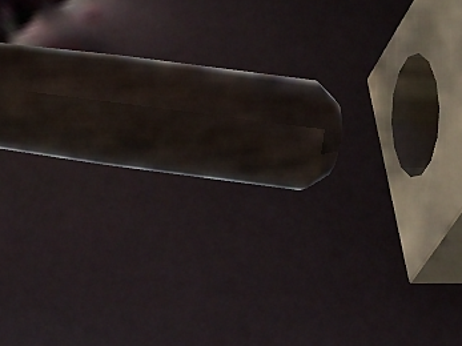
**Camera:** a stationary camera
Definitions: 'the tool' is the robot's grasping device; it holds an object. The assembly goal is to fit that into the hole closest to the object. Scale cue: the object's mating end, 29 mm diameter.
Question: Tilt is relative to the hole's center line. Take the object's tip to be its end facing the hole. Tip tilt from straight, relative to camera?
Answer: 3° toward the camera.
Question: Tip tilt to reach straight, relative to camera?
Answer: 3° away from the camera.
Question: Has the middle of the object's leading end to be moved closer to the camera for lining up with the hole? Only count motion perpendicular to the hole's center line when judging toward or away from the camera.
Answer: Yes
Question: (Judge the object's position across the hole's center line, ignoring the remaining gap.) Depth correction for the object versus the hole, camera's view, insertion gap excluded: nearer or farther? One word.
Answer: nearer
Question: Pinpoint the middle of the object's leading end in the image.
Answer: (329, 138)
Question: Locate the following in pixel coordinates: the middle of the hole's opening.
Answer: (414, 115)
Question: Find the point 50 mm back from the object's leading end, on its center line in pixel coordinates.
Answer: (143, 113)
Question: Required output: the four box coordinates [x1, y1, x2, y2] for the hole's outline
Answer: [391, 54, 439, 176]
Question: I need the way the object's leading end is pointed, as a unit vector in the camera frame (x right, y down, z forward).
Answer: [0.94, 0.13, 0.32]
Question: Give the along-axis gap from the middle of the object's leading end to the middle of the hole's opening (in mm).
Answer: 19.5 mm
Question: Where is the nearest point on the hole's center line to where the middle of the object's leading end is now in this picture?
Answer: (344, 113)
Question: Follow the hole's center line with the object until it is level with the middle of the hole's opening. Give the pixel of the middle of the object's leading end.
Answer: (398, 139)
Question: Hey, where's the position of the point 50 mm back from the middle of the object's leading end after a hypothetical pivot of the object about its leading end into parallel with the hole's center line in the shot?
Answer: (144, 134)
